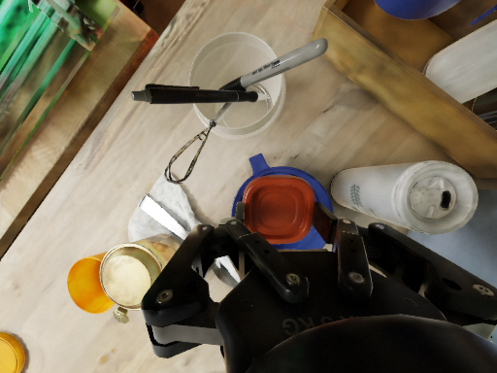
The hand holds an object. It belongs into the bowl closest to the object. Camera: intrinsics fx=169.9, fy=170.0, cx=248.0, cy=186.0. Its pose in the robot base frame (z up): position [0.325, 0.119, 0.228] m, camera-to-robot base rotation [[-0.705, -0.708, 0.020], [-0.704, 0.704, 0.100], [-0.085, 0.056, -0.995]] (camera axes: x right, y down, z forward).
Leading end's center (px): [277, 209]
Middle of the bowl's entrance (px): [281, 217]
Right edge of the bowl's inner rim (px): [331, 218]
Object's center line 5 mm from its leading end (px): [278, 211]
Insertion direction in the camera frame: [0.08, -0.06, 0.99]
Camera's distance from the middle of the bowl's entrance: 18.2 cm
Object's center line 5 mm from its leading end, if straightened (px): [277, 210]
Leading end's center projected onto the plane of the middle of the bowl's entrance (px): [276, 207]
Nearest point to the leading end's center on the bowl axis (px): [282, 220]

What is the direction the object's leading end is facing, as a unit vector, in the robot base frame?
[0.22, -0.07, -0.97]

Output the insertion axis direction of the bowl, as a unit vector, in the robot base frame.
[0.00, 0.00, -1.00]

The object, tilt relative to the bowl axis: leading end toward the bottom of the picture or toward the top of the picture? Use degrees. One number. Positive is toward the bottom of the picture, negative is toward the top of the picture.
-12

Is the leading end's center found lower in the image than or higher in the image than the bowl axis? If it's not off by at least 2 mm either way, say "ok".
Higher

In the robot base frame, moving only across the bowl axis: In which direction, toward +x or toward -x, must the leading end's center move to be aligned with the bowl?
-x

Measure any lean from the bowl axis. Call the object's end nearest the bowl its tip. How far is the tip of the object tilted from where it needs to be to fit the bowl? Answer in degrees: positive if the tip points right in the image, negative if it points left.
-6°

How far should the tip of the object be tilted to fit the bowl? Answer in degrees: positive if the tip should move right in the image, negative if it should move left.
+6°

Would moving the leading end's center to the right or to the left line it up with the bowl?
Right

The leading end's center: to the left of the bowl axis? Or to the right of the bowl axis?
Left

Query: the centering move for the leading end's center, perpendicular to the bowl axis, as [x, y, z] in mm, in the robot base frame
[-11.1, 4.1, 0.0]

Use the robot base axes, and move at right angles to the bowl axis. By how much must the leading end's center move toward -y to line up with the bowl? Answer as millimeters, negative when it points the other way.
-4.1
